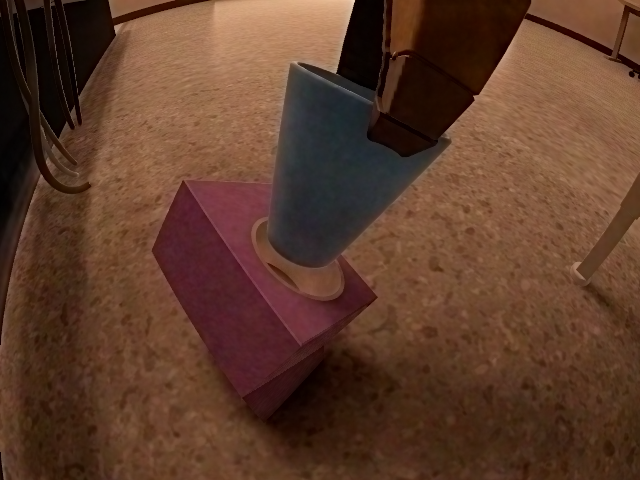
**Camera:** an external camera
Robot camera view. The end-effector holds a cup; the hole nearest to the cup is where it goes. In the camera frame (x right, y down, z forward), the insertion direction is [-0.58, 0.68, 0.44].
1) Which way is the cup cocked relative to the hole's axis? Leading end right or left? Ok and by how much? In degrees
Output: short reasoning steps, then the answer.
Leading end at [300, 245]
50 mm back along its center line: [336, 170]
If it were straight, that would be at [354, 179]
The difference has a component of 18.9 px left
At about 1.94 px/mm, that's 18.9 / 1.94 = 9.7 mm
Its back end leans asin(9.7 / 50) = 11° that way, so its leading end points right
Answer: 11 deg right
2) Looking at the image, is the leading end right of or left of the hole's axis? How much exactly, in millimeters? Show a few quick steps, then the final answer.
Leading end at [300, 245], hole at [300, 255]
Gap along the axis ≈ 6.9 mm
Pushed straight in, it lands at [294, 252]
Its miss has a component of 6.6 px left
Scale that way ≈ 1.68 px/mm
Offset = 6.6 / 1.68 = 3.9 mm
Answer: 3.9 mm left
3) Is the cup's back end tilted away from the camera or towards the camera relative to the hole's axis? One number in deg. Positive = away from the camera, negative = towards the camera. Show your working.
If it were straight, the cup would be seen about 61° from end-on
It's seen about 57° from end-on
Its back end leans 61 - 57 = 4° towards the camera, so its leading end points away from the camera
Answer: -4
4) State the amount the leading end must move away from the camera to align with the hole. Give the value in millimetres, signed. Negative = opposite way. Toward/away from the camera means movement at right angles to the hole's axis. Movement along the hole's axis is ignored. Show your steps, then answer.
Leading end at [300, 245], hole at [300, 255]
Gap along the axis ≈ 6.9 mm
Pushed straight in, it lands at [294, 252]
Its miss has a component of 2.1 px towards the camera
Scale that way ≈ 0.86 px/mm
Offset = 2.1 / 0.86 = 2.4 mm
Answer: 2.4
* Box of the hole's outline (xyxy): [255, 219, 340, 296]
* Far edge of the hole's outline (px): [314, 237]
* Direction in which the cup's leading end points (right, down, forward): [-0.40, 0.76, 0.51]
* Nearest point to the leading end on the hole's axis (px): [306, 247]
